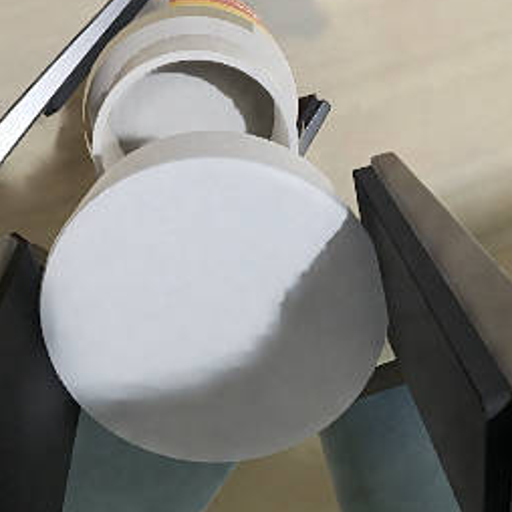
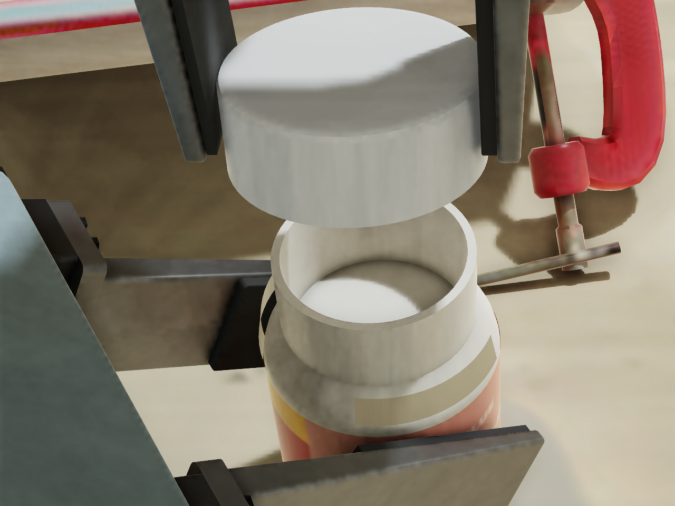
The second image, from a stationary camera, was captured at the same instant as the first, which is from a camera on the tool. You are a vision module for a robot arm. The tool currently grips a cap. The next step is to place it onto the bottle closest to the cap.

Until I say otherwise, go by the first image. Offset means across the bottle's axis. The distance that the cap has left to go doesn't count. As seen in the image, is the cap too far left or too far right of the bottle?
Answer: Too far right
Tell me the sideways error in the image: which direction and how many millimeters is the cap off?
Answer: Right, 2.2 mm
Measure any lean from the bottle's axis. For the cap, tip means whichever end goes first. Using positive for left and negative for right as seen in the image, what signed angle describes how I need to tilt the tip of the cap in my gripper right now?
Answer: 2°
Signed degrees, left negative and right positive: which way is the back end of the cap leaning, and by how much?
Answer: -2°
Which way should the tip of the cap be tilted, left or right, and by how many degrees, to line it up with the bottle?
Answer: Left, 2 degrees
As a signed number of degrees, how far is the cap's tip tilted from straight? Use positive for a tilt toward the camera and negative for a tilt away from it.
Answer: -10°
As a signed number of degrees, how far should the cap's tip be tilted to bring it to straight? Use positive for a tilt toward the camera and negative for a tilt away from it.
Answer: +10°
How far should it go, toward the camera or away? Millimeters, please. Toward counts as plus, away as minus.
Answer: +8.6 mm
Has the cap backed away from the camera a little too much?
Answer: Yes
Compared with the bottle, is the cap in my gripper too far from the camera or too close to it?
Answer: It's too far from the camera.
